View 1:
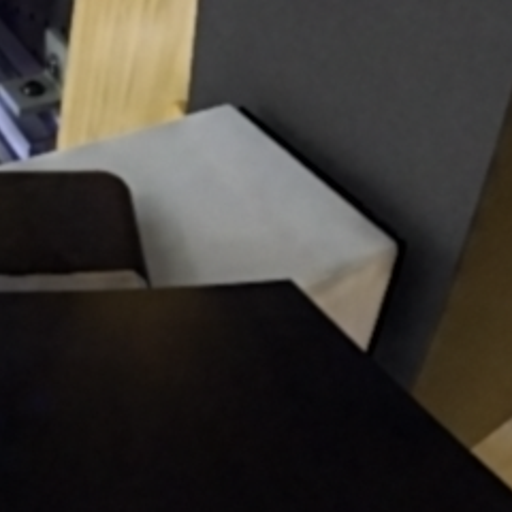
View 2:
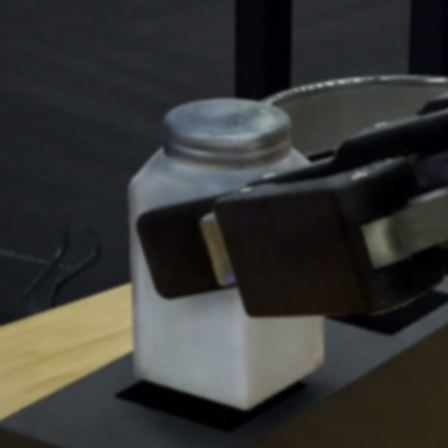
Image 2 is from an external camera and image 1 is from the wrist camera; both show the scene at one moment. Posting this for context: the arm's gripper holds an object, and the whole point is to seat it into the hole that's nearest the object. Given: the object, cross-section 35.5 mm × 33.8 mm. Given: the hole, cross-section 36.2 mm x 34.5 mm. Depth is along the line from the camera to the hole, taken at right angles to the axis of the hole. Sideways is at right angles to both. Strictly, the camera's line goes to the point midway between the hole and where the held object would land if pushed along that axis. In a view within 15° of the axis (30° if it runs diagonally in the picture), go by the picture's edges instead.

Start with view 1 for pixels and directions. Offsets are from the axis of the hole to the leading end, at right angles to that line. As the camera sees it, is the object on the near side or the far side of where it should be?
the near side
